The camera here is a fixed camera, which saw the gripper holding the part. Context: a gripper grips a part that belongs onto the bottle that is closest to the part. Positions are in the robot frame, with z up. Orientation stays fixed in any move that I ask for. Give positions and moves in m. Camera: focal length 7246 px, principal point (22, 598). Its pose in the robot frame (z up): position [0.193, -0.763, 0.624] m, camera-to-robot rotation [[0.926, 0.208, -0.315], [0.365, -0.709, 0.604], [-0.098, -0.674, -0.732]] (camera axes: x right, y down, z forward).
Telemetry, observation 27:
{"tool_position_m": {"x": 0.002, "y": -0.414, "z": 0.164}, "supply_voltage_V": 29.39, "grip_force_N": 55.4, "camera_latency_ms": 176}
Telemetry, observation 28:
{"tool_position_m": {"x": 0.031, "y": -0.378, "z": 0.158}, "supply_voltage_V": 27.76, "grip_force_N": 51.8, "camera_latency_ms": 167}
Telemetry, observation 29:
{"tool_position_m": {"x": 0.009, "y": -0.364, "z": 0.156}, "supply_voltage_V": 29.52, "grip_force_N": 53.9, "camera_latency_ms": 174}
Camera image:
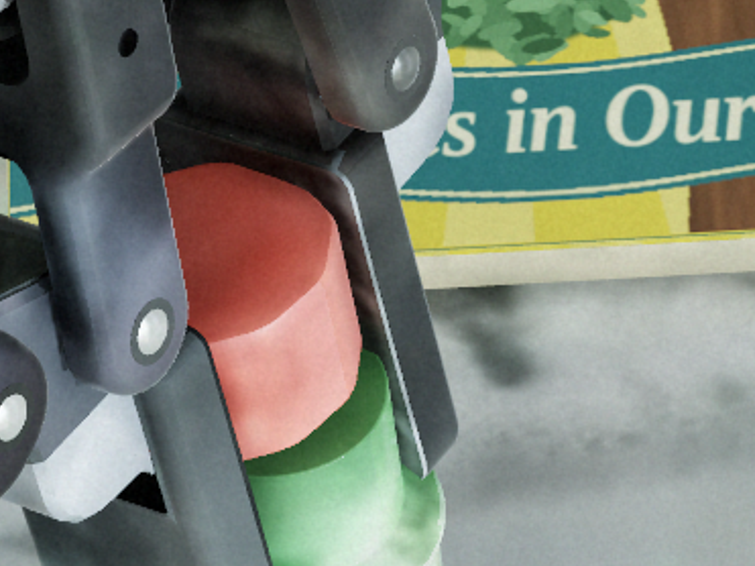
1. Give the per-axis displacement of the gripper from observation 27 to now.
{"x": 0.007, "y": 0.050, "z": -0.008}
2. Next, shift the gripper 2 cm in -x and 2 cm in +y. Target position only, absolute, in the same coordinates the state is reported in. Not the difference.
{"x": -0.011, "y": -0.344, "z": 0.156}
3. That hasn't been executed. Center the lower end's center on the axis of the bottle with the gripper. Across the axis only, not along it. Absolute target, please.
{"x": 0.012, "y": -0.363, "z": 0.156}
